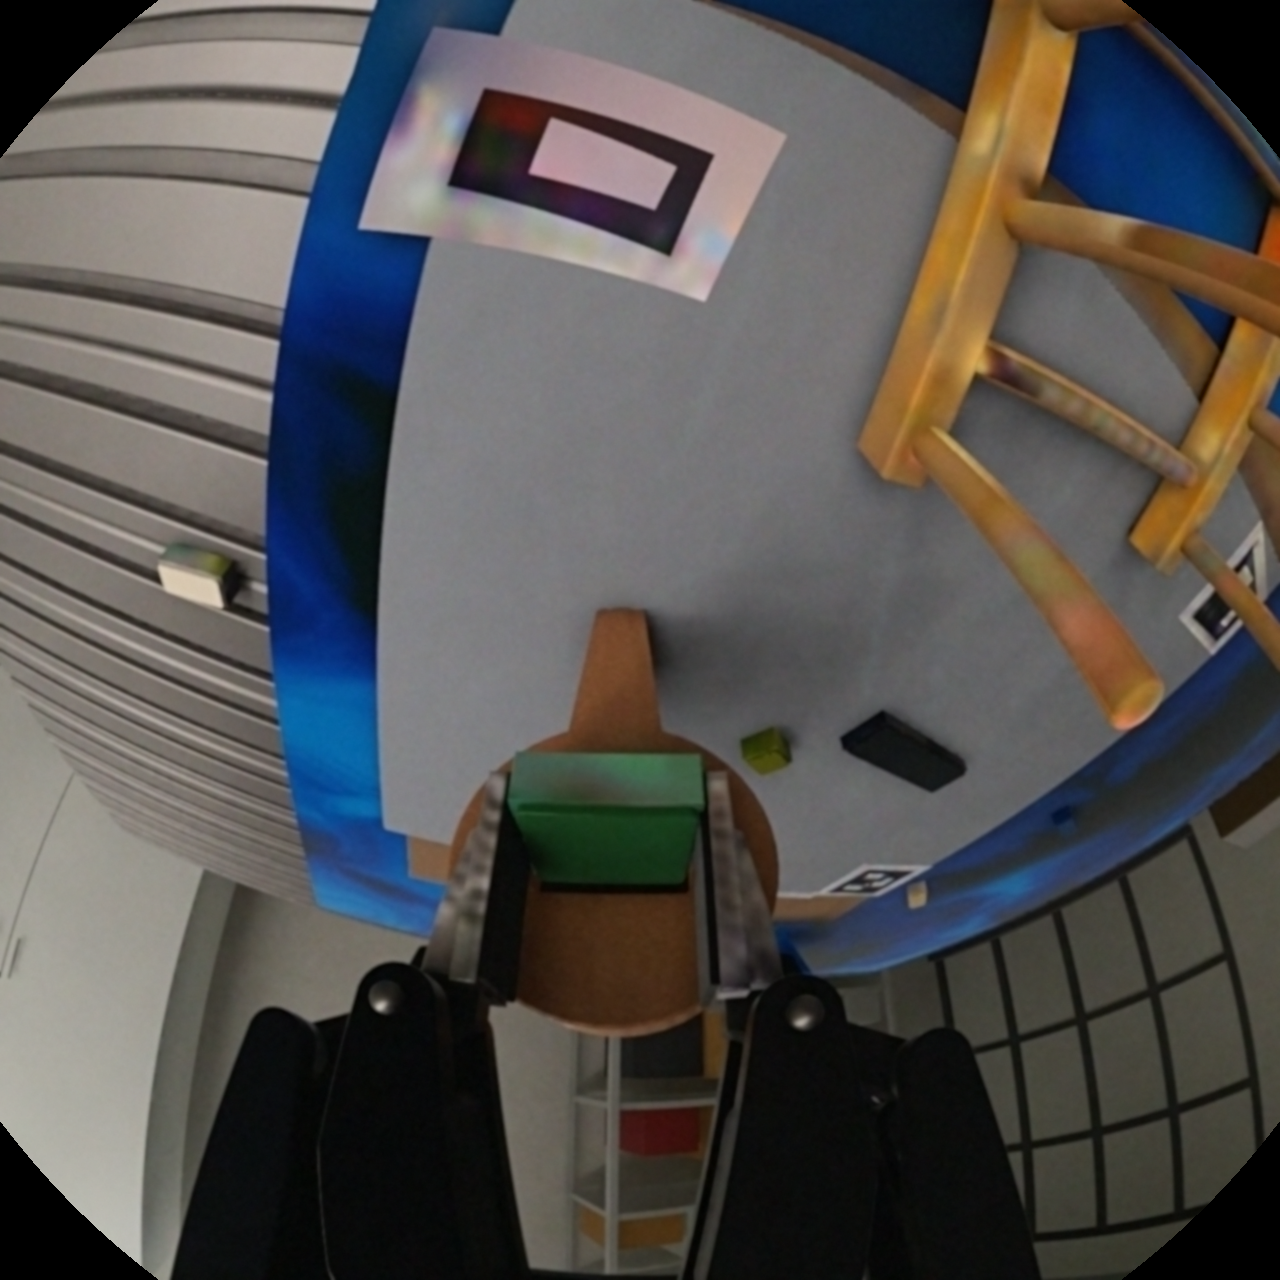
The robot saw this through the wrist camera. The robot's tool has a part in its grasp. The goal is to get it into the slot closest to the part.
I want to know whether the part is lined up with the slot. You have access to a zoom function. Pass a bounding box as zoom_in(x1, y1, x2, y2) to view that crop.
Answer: zoom_in(370, 660, 730, 1020)
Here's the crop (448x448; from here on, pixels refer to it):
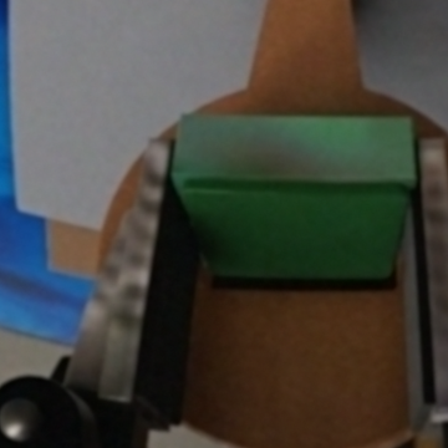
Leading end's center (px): (299, 250)
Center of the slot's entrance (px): (298, 249)
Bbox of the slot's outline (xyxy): [193, 207, 403, 290]
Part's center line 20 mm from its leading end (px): (296, 195)

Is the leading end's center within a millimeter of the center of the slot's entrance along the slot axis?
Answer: No
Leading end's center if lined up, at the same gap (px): (296, 240)
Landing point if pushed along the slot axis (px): (301, 259)

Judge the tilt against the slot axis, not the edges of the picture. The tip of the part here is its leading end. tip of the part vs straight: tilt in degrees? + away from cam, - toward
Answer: -2°

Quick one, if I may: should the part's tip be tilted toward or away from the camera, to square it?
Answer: Away

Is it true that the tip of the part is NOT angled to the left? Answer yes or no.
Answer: no

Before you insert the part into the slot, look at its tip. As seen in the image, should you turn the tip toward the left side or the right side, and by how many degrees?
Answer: The right side, 3 degrees

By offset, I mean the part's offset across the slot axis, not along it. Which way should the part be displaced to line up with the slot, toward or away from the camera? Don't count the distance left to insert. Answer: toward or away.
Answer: away

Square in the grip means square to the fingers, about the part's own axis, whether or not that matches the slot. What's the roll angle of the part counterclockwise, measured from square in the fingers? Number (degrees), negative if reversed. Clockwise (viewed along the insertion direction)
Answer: 1

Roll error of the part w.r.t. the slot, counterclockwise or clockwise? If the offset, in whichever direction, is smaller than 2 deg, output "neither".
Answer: neither
